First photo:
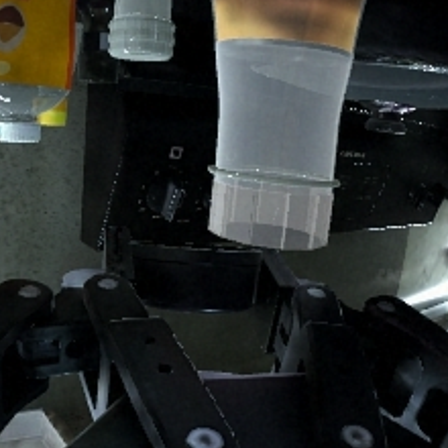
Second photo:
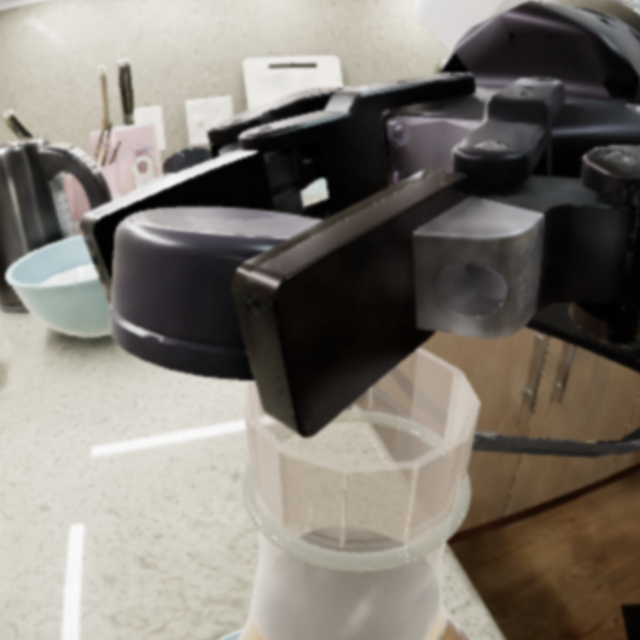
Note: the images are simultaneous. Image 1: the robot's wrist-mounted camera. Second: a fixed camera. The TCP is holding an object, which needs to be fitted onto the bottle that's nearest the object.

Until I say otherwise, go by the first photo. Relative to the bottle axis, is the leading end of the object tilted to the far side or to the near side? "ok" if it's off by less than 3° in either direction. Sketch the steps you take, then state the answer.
Leading end at (194, 245)
10 mm back along its center line: (191, 278)
If it were straight, that would be at (190, 277)
The difference has a component of 1.8 px to the near side
At about 0.99 px/mm, that's 1.8 / 0.99 = 1.8 mm
Its rear end leans asin(1.8 / 10) = 10° that way, so its leading end points to the far side
Answer: Far side

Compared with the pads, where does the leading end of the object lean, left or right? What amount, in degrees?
0°
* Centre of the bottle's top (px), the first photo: (267, 234)
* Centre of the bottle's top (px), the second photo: (361, 393)
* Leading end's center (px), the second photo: (238, 328)
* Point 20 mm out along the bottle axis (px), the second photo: (364, 265)
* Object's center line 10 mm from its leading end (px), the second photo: (242, 268)
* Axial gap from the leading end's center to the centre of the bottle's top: 6.4 mm
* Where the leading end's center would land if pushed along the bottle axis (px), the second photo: (241, 362)
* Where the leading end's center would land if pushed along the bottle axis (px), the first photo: (196, 224)

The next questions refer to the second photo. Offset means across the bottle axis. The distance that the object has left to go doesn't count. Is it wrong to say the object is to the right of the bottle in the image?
Yes

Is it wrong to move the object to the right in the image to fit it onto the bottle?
No
